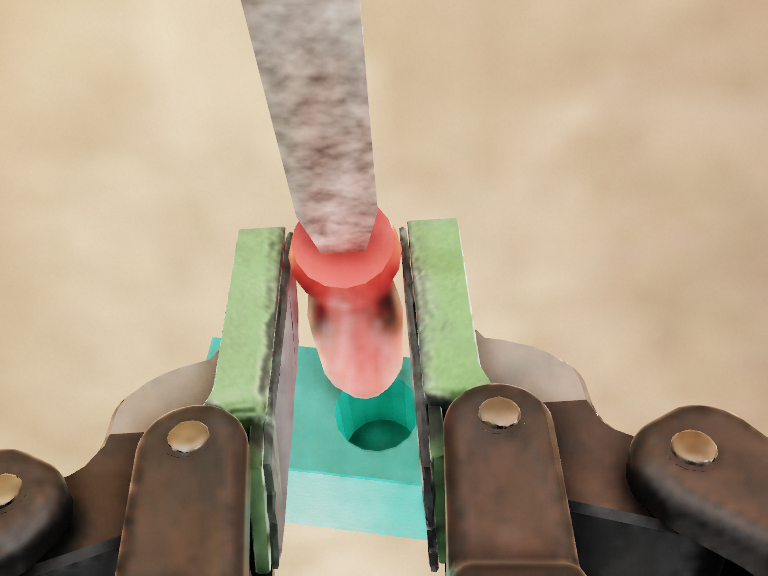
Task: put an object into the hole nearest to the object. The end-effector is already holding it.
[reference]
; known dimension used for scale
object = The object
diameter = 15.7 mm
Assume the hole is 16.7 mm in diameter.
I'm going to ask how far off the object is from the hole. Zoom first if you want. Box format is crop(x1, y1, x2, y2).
crop(180, 170, 550, 540)
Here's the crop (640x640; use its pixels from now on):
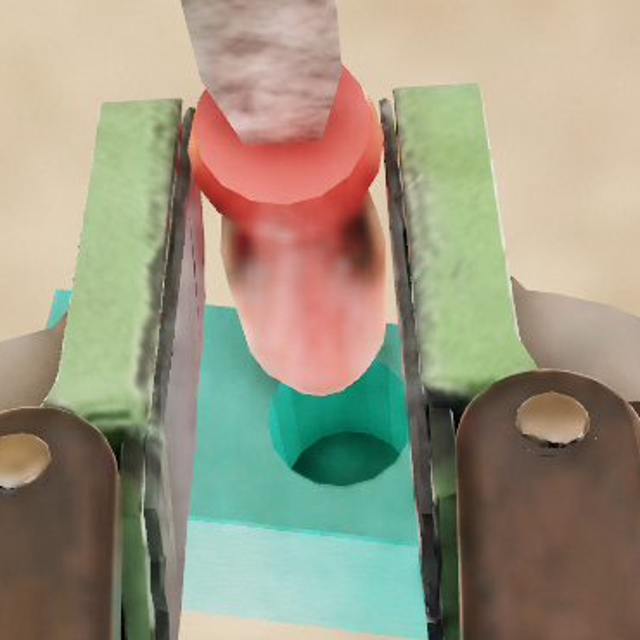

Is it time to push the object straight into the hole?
Not yet. Swing the object's back end 9 degrees farther from the camera, pivoting on its leading end. Move the object 1.3 mm right and 8.2 mm closer to the camera. Then slide it straight in.

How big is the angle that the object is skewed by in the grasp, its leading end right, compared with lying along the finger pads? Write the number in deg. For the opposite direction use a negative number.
0

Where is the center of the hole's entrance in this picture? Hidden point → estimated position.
[340, 416]

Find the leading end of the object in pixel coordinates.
[319, 346]

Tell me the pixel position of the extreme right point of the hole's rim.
[412, 406]

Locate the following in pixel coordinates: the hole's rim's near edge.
[349, 486]

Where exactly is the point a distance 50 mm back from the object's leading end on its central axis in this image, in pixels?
[291, 181]

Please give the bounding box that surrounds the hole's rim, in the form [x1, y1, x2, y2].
[268, 351, 412, 485]

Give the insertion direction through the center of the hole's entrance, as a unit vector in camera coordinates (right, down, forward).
[0.04, 0.52, 0.85]

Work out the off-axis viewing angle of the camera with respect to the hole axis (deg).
23 degrees

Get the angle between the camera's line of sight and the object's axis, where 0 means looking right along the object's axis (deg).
17 degrees

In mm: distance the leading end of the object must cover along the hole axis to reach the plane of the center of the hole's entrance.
2.3 mm

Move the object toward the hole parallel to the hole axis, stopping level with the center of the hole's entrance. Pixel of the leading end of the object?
[320, 354]

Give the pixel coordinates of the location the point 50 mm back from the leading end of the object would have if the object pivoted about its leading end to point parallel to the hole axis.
[284, 101]

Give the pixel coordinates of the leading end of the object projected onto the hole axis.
[339, 409]
